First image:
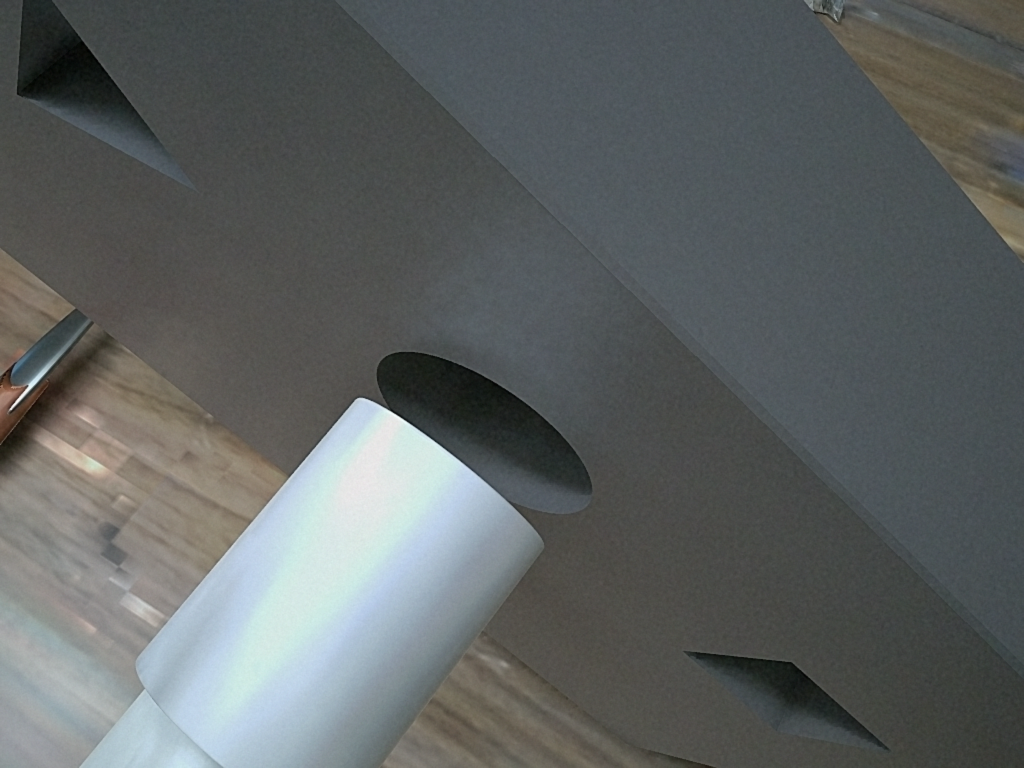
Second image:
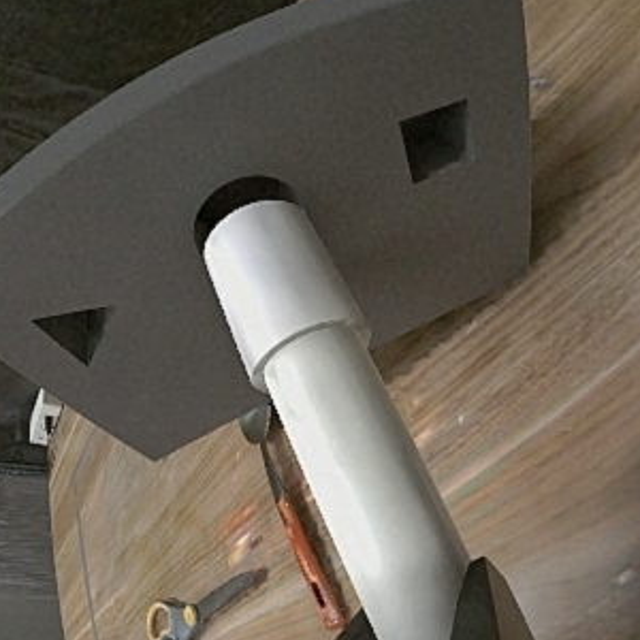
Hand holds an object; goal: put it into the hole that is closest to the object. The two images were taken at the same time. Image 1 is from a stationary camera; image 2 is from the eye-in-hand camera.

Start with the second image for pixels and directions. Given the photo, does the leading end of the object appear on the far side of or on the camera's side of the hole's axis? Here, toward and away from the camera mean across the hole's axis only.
far side

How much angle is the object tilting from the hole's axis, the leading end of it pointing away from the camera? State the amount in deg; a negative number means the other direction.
-13.2

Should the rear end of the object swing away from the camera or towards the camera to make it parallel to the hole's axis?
towards

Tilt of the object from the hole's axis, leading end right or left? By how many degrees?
0.4 deg left

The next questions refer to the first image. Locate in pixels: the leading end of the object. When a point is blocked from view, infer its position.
(450, 473)

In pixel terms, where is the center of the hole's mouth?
(481, 437)

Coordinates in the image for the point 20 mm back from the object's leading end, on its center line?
(358, 588)

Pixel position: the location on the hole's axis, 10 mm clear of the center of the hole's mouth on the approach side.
(443, 493)

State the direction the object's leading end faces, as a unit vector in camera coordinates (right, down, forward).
[0.61, -0.76, 0.23]

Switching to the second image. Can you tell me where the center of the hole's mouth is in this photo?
(250, 226)

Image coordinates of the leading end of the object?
(257, 242)

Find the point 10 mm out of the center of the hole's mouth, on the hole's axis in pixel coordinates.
(257, 243)

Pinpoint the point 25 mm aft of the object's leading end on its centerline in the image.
(286, 303)

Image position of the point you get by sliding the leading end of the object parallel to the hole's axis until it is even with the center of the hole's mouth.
(252, 232)

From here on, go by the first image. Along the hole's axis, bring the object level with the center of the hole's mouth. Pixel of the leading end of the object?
(473, 439)

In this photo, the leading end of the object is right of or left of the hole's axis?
left

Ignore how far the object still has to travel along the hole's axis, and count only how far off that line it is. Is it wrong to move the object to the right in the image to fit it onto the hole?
No
